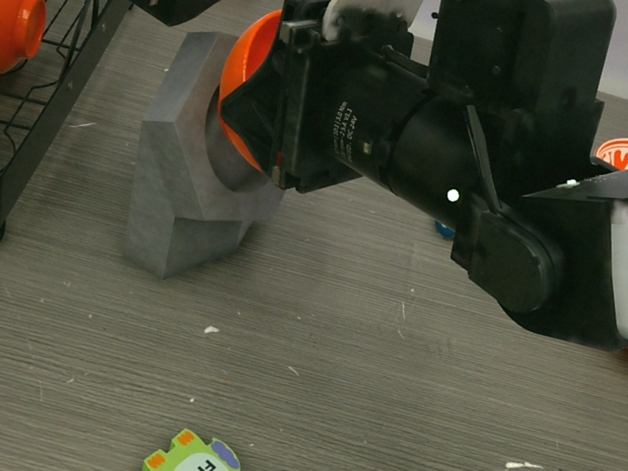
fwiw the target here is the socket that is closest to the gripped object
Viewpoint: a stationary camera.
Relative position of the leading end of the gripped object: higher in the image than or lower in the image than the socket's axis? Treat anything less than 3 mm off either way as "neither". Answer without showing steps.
higher
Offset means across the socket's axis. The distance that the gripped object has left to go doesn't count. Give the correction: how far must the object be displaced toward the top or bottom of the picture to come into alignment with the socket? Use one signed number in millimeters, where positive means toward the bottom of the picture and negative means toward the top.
+10 mm
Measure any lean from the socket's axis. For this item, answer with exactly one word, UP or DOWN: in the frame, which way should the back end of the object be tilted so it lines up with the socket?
DOWN
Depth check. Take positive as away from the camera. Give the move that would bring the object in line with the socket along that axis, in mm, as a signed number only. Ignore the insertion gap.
+13
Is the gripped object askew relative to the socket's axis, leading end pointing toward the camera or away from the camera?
away
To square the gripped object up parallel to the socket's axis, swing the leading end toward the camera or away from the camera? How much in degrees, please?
3.0° toward
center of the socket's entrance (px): (247, 131)
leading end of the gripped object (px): (242, 115)
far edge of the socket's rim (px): (286, 132)
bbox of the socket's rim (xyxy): [204, 67, 286, 193]
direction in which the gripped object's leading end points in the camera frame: [-0.76, 0.12, 0.64]
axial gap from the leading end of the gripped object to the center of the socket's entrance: 6 mm
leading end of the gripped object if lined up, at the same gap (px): (254, 131)
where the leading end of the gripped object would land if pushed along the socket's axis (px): (236, 115)
